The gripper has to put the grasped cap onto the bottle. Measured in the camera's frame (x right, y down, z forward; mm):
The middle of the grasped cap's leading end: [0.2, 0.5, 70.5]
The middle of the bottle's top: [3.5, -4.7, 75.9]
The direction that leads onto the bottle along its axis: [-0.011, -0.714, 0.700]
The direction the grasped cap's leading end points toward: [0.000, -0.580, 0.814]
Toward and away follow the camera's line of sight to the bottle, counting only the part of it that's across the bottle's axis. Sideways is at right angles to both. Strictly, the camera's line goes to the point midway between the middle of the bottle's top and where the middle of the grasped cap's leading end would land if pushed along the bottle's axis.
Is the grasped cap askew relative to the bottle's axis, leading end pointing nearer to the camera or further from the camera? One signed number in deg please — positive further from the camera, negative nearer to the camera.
10

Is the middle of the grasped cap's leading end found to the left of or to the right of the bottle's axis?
left

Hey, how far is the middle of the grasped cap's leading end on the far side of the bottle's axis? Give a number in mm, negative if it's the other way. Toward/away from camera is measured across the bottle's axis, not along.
0
